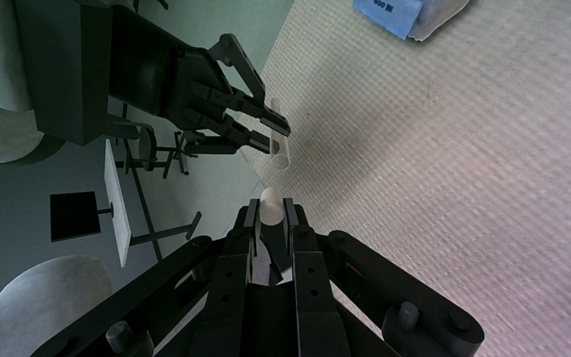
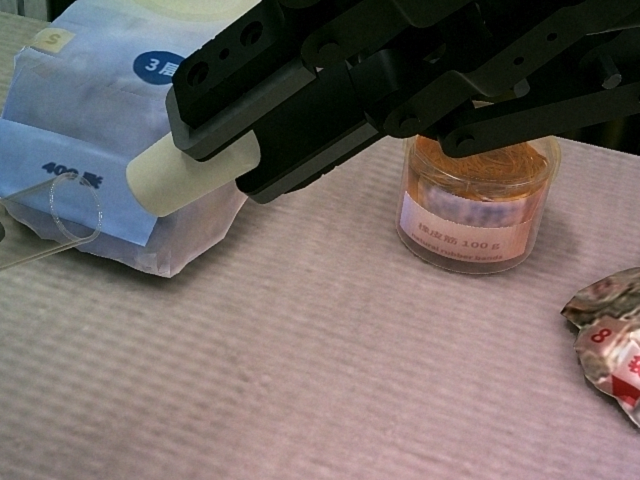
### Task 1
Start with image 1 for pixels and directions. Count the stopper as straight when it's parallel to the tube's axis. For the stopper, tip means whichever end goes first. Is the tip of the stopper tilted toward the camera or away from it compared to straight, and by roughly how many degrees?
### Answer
Away from the camera, 14°
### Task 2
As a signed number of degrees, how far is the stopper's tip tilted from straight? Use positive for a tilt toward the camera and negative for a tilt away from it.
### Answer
-14°
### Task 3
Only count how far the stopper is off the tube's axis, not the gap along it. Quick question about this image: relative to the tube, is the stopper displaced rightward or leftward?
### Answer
It's displaced leftward.
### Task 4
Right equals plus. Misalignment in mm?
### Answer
-9.8 mm
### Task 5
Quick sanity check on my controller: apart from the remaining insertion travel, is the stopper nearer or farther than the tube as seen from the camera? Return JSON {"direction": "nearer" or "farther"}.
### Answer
{"direction": "farther"}
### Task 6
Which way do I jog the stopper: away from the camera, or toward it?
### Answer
toward
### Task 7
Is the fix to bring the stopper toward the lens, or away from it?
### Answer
Toward the lens, 10.0 mm.
